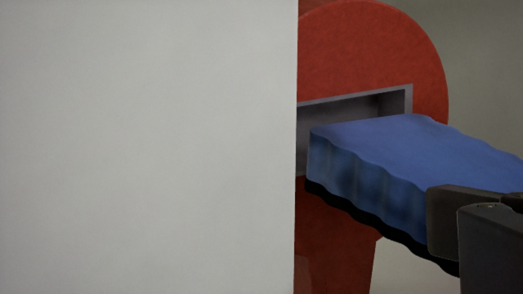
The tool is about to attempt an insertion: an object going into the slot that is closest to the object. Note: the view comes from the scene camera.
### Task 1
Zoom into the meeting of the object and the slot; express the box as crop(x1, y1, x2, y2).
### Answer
crop(230, 0, 510, 280)
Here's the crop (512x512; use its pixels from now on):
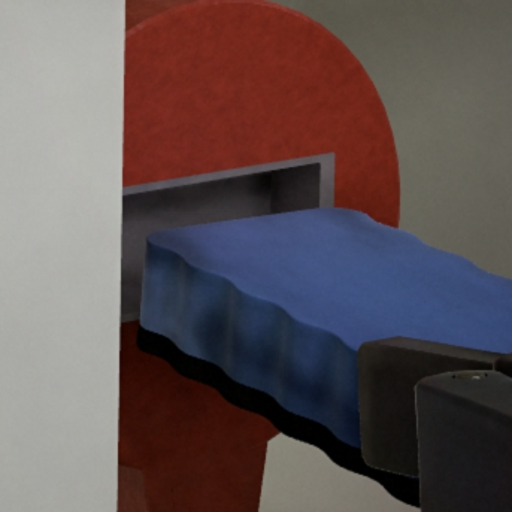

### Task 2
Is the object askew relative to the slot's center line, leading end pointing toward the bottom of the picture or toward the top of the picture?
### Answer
up
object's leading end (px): [232, 270]
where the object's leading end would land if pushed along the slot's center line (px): [207, 260]
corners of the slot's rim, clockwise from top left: [95, 199], [320, 162], [317, 276], [95, 319]

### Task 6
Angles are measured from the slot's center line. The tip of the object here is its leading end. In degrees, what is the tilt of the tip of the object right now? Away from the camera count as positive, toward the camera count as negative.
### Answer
-2°

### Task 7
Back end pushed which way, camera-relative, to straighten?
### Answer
Toward the camera.
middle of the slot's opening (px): [210, 239]
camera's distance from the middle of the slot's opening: 55.5 cm

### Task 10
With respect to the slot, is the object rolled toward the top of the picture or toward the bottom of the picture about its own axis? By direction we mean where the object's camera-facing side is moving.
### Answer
up
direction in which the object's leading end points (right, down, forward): [-0.53, -0.30, 0.79]
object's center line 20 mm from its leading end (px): [293, 301]
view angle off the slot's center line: 38°
